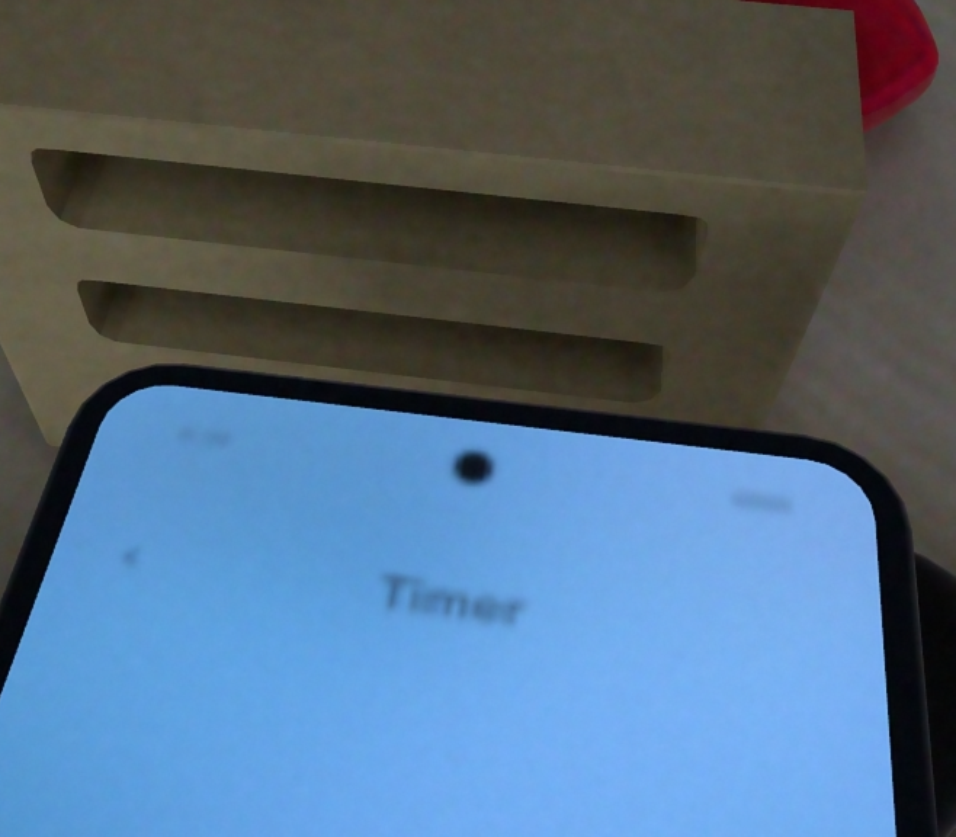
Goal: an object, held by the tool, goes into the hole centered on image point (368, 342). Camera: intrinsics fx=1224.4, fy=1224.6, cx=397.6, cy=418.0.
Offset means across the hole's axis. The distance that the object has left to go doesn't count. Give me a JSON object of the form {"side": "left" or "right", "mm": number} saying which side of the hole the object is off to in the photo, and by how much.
{"side": "right", "mm": 14.0}
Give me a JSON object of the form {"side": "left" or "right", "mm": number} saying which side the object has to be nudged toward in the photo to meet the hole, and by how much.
{"side": "left", "mm": 14.0}
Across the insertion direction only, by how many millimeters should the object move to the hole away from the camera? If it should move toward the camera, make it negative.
+32.8 mm
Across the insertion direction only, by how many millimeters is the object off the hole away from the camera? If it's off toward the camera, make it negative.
-32.8 mm
